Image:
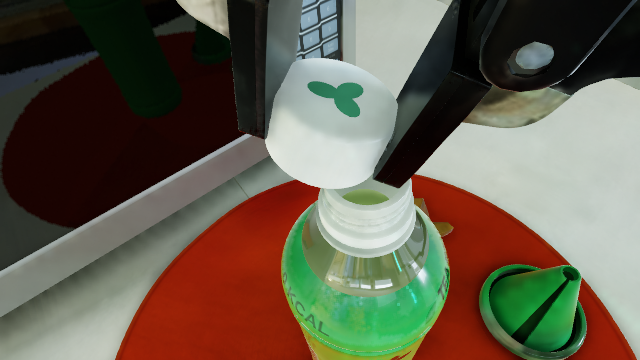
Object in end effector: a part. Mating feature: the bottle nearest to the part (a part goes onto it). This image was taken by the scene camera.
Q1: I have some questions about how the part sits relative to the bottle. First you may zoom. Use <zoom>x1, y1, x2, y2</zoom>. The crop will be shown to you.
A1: <zoom>200, 10, 470, 280</zoom>
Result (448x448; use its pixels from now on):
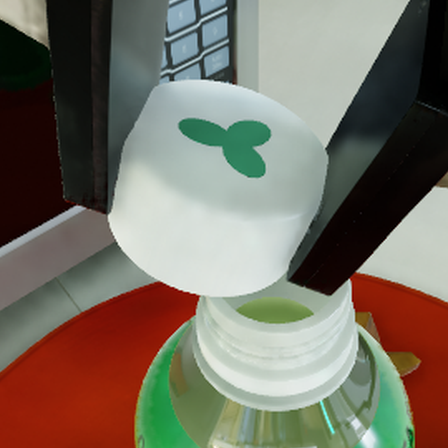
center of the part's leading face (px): [203, 222]
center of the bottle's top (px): [275, 273]
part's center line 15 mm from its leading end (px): [228, 147]
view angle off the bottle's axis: 40°
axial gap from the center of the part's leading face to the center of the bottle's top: 13 mm
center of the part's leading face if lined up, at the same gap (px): [277, 218]
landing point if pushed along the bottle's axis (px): [208, 276]
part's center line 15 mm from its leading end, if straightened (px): [195, 145]
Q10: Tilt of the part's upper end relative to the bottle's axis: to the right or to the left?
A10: right
